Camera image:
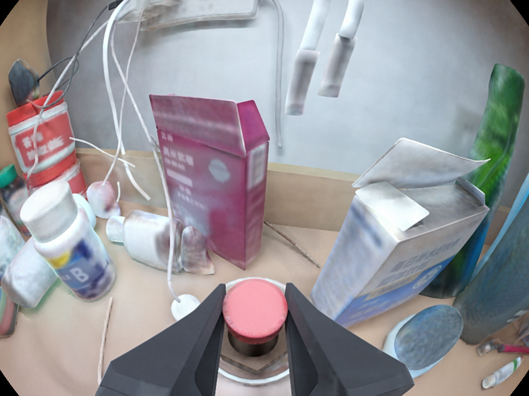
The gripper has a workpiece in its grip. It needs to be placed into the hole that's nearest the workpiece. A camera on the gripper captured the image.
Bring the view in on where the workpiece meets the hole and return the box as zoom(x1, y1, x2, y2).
zoom(190, 256, 330, 396)
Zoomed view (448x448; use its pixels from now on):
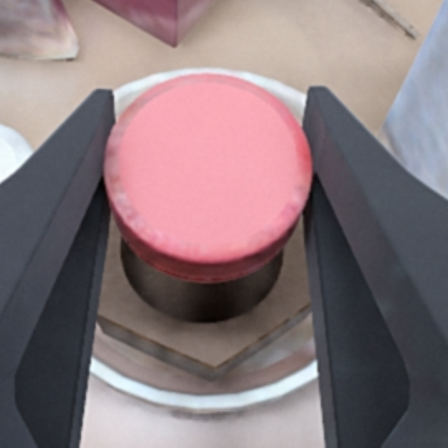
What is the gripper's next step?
Tilt the workpiece's upper end 6° away from the viewer, pivoting on its leading end. Shift the workpiece 1.6 mm away from the viewer. Then push it straight in.
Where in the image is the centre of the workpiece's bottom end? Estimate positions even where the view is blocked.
(206, 193)
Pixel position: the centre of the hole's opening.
(202, 248)
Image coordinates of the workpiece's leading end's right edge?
(301, 197)
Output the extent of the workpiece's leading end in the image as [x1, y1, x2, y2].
[110, 109, 301, 283]
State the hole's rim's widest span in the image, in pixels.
163 px
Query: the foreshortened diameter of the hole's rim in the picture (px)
145 px
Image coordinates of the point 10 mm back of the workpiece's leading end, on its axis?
(207, 176)
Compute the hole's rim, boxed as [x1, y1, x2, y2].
[120, 177, 283, 323]
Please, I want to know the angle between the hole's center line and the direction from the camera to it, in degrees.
17°
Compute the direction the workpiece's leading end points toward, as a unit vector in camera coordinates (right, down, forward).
[-0.06, 0.73, 0.68]
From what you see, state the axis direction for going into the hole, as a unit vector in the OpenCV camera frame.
[-0.06, 0.80, 0.60]
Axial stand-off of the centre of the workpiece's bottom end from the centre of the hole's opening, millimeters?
38.0 mm
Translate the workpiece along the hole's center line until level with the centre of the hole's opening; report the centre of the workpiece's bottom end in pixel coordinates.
(201, 254)
